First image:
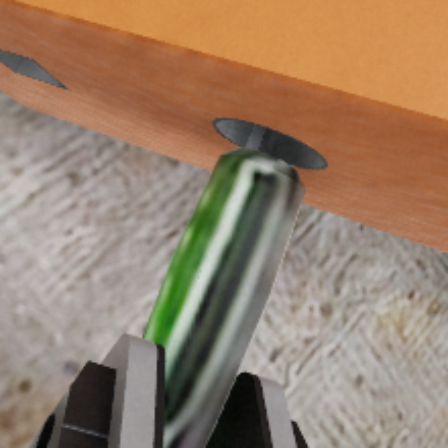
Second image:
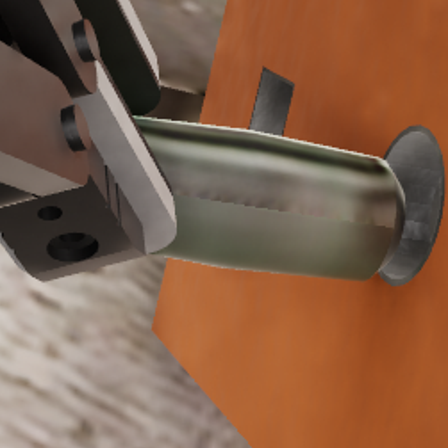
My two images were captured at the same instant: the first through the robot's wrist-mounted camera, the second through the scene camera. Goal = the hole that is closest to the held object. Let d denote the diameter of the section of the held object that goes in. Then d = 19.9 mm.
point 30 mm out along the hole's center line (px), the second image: (225, 176)
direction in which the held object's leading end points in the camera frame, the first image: [0.38, -0.88, 0.29]
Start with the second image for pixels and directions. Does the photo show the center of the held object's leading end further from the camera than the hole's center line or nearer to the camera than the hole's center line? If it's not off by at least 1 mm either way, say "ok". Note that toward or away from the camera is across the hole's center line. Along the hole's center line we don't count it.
ok
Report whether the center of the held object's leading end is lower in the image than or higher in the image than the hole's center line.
lower
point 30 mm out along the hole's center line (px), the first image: (214, 288)
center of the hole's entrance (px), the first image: (268, 145)
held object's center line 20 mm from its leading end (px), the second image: (265, 204)
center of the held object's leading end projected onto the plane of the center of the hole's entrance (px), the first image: (271, 149)
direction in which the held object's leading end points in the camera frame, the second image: [0.87, 0.15, 0.47]
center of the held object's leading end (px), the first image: (266, 161)
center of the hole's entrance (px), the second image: (405, 205)
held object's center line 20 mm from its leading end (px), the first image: (230, 252)
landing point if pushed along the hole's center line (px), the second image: (400, 224)
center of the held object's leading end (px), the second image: (385, 221)
